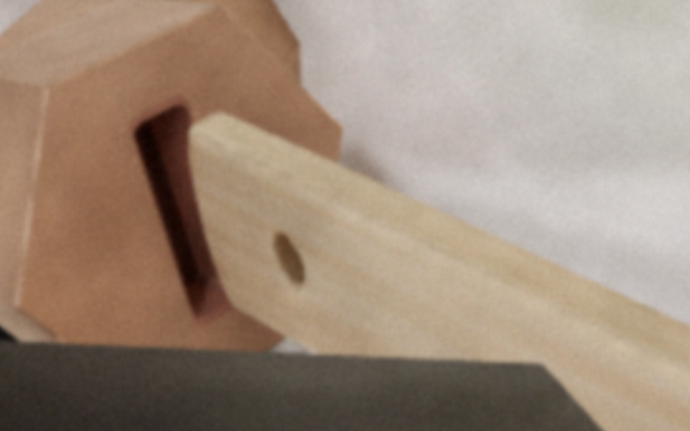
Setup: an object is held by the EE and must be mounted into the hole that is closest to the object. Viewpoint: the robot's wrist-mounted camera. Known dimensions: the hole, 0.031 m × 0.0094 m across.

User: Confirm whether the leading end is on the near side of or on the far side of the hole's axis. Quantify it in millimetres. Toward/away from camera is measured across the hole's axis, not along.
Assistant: Near side, 6 mm
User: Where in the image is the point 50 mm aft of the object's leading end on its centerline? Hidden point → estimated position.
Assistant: (443, 322)
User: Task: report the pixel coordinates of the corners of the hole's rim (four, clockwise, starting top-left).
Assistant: (131, 127), (185, 100), (245, 292), (196, 321)
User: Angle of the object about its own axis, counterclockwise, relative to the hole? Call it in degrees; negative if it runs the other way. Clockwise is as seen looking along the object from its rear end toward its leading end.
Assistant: -1
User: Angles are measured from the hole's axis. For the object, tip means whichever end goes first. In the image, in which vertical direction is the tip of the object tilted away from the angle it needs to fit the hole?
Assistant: Up
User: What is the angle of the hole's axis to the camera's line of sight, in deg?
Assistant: 35 degrees
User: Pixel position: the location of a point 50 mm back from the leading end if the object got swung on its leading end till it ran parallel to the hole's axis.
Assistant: (466, 265)
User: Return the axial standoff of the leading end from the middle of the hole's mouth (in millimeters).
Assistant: 14 mm
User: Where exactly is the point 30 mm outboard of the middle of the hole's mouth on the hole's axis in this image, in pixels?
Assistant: (318, 246)
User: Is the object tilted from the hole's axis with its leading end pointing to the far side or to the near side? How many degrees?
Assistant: Far side, 1 degree
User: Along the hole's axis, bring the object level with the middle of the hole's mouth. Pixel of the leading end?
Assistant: (158, 189)
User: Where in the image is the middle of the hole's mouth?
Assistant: (190, 212)
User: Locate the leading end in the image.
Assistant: (214, 203)
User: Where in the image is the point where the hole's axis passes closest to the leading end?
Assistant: (247, 227)
